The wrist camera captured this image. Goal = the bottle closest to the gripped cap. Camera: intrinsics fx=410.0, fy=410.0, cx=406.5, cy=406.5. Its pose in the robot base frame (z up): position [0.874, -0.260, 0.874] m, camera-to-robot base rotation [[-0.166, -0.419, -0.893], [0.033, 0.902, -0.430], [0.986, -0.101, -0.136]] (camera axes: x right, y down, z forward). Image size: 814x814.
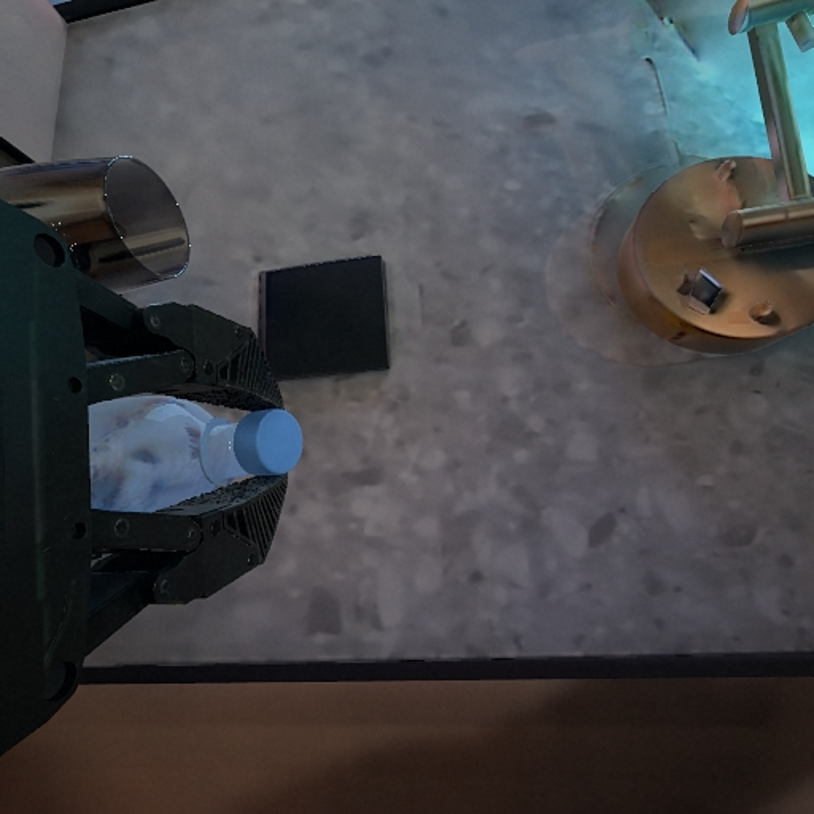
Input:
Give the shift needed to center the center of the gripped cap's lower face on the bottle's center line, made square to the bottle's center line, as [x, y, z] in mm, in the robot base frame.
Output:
[1.5, 2.9, 0.0]
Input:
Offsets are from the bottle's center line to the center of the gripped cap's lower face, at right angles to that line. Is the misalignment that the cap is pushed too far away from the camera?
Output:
Yes
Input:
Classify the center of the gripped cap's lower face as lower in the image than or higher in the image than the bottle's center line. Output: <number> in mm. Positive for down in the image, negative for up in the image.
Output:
-2.2
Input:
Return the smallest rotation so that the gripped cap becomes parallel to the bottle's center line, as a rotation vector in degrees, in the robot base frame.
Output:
[7, -17, 0]
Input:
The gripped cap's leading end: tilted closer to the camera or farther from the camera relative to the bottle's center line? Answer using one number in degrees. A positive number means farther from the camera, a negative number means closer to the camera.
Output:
18
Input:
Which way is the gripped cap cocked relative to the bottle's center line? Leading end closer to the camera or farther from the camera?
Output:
Farther
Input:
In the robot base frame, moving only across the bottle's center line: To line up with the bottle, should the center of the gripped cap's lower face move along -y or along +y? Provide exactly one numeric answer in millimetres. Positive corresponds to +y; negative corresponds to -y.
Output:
2.9
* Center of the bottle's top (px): (243, 449)
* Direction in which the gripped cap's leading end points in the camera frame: [-0.89, 0.10, 0.44]
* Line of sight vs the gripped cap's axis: 44°
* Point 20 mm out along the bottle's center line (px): (283, 445)
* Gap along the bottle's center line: 7.0 mm
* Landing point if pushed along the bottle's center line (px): (245, 444)
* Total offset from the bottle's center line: 3.3 mm
